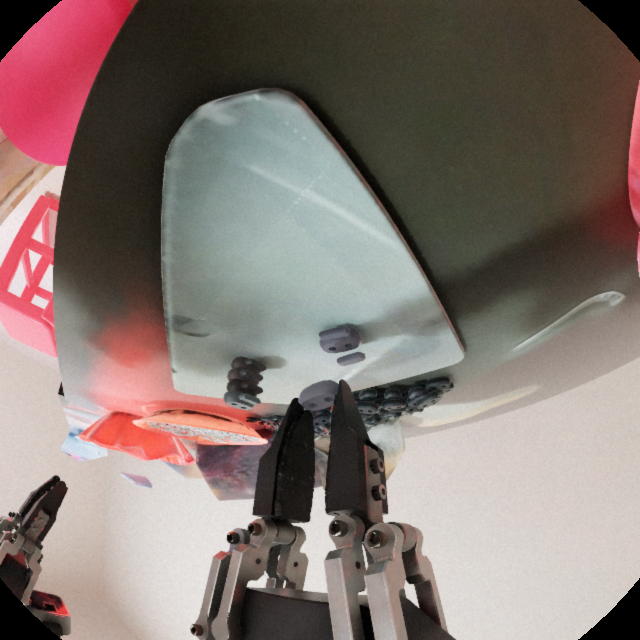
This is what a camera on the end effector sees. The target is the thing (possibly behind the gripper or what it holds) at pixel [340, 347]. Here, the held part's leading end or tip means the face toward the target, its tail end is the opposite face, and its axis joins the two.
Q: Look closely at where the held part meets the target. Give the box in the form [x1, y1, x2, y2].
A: [280, 320, 410, 450]
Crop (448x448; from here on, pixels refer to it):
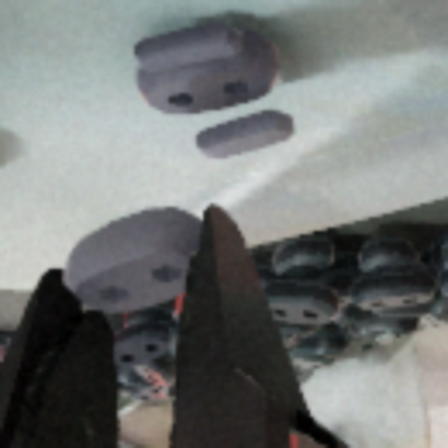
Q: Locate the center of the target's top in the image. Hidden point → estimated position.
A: (208, 93)
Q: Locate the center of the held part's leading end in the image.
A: (139, 239)
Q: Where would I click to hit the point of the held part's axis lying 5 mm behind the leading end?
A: (139, 270)
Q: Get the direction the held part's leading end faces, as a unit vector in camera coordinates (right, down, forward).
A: [0.00, -0.69, 0.72]
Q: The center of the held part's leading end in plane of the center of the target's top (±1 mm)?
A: No
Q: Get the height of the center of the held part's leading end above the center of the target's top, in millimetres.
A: 23 mm
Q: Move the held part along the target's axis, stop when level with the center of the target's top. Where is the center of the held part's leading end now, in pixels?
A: (137, 91)
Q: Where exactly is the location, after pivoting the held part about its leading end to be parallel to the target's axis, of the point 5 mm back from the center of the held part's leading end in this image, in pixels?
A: (140, 274)
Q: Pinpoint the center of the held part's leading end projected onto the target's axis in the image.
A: (215, 240)
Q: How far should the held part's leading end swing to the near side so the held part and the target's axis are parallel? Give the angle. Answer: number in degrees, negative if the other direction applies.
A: 14
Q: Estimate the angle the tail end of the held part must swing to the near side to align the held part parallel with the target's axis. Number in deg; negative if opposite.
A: -14
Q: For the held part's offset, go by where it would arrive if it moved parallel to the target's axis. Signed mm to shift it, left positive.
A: -11 mm
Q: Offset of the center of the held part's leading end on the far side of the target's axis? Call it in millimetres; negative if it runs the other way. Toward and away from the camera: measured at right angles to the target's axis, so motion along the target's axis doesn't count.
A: -2
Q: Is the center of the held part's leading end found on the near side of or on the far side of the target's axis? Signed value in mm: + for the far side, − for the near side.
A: -2
